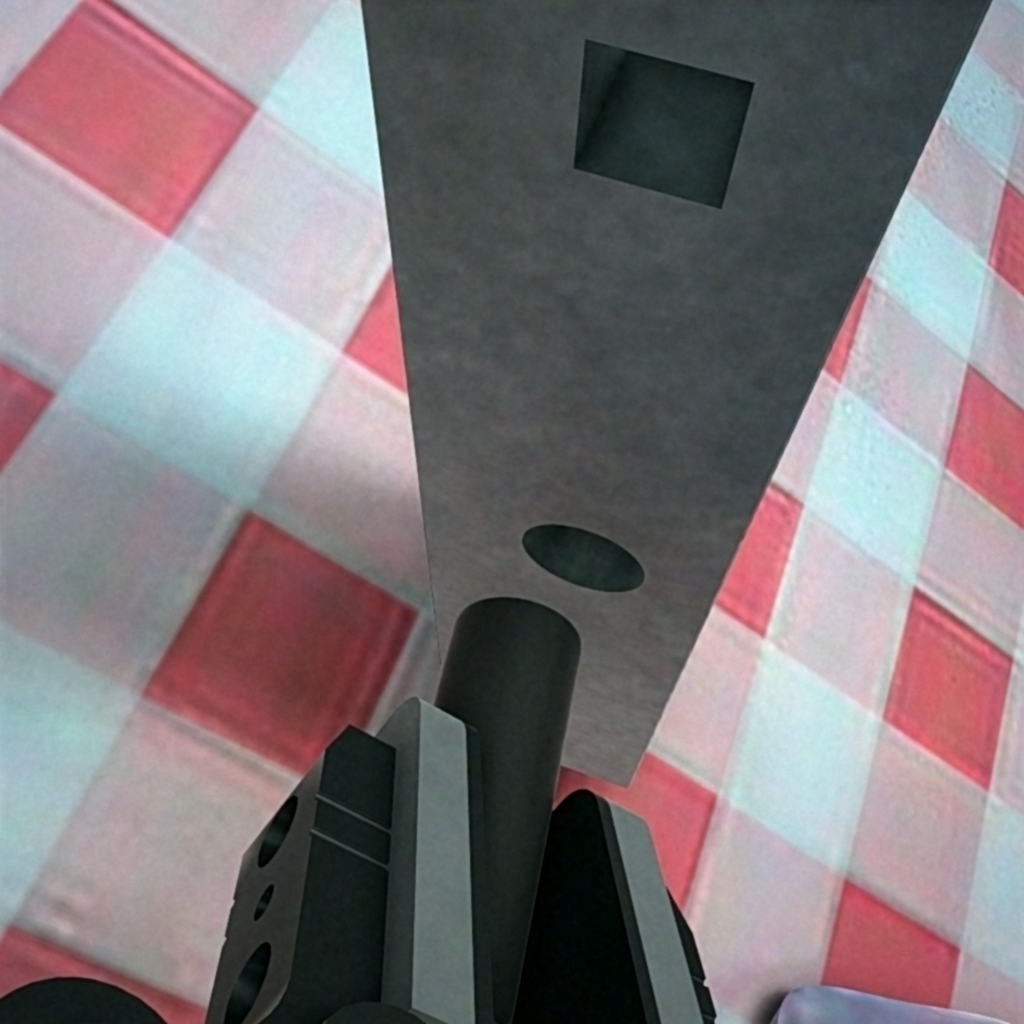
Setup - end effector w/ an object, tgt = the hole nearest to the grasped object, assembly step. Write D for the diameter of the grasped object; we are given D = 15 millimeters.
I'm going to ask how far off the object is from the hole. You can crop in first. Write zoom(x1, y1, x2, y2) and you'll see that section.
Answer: zoom(300, 300, 780, 780)
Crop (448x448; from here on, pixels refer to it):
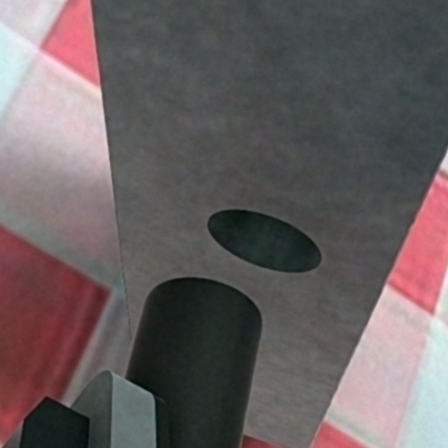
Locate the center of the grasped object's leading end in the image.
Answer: (203, 315)
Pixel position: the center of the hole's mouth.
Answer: (263, 242)
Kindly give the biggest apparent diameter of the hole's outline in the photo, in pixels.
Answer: 120
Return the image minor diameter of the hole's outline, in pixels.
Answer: 51
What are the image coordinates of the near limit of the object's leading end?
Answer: (213, 279)
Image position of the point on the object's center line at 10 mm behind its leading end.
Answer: (188, 383)
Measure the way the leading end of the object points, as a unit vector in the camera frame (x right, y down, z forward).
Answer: [0.18, -0.72, 0.67]
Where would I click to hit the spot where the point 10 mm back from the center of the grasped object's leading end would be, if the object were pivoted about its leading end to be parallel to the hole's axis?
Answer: (174, 390)
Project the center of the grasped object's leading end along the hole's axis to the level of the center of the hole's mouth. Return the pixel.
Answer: (239, 219)
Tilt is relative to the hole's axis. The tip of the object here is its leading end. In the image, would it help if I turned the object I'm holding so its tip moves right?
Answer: Yes
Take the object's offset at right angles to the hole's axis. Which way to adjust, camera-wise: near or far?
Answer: Far.
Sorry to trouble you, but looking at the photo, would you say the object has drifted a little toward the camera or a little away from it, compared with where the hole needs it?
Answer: toward
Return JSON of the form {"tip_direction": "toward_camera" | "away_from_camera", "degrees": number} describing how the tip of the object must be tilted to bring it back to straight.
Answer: {"tip_direction": "toward_camera", "degrees": 16}
